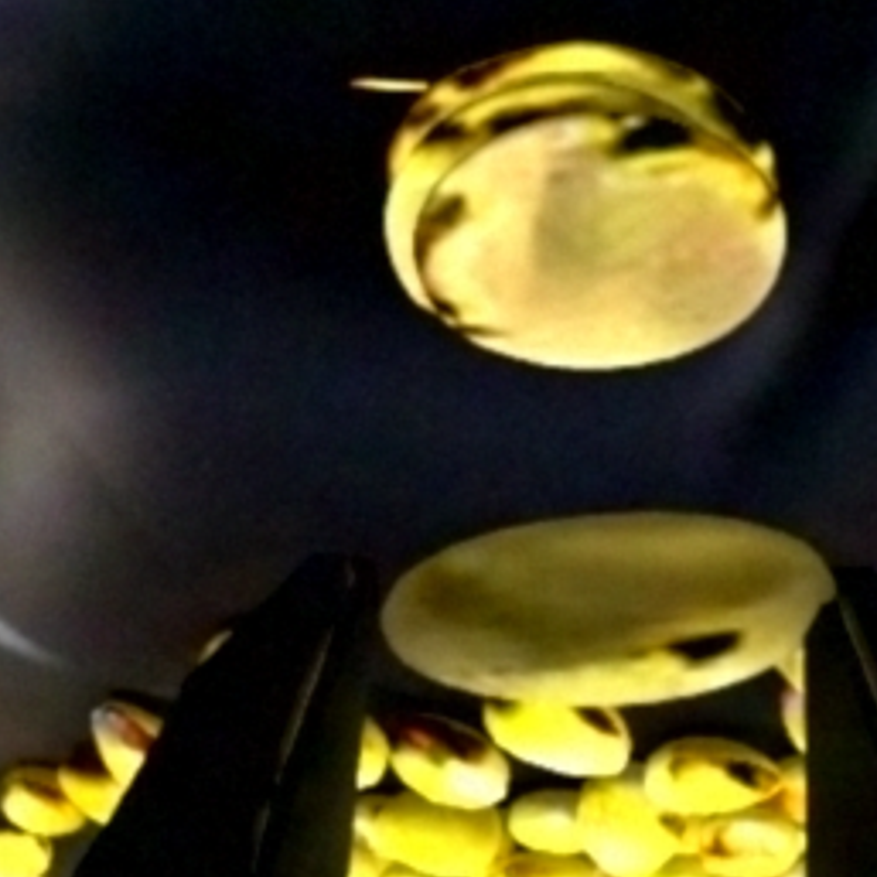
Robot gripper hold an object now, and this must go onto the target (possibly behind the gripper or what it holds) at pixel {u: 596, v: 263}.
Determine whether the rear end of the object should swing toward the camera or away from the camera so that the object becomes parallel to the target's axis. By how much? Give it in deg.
4° toward
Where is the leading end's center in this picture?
[607, 599]
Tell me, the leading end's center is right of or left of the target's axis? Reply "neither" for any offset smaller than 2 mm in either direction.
neither
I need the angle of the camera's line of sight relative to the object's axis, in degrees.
67
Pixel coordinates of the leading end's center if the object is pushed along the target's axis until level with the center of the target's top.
[600, 260]
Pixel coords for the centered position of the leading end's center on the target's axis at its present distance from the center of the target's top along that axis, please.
[602, 601]
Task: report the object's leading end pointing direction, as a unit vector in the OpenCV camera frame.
[-0.06, -0.80, 0.60]
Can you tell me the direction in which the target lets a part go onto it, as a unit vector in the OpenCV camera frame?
[-0.01, -0.76, 0.65]
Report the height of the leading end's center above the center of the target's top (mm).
33.4
